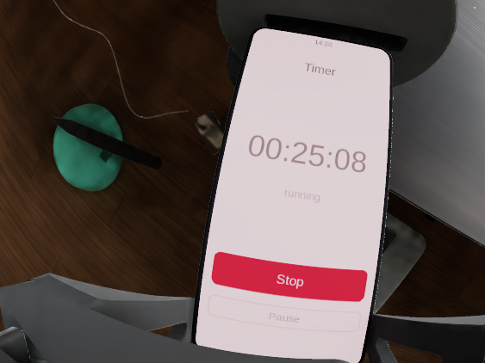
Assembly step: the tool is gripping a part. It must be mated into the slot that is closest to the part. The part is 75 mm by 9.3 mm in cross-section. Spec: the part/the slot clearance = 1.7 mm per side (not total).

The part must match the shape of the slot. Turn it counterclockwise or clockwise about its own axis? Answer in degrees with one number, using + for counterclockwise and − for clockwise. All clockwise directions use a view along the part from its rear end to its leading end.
-0.1
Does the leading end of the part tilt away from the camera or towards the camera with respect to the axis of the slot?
towards
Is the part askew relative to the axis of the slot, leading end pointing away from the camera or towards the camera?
towards
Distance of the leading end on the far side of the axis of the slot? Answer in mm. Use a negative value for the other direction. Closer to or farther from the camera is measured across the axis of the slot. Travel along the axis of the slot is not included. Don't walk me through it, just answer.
2
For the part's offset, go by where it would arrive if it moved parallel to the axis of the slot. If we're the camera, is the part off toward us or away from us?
away from us
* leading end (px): (323, 38)
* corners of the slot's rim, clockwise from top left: (262, 13), (409, 38), (400, 52), (262, 30)
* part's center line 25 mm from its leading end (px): (317, 80)
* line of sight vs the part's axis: 53.5 degrees
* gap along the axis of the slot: 4 mm
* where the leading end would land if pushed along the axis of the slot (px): (323, 33)
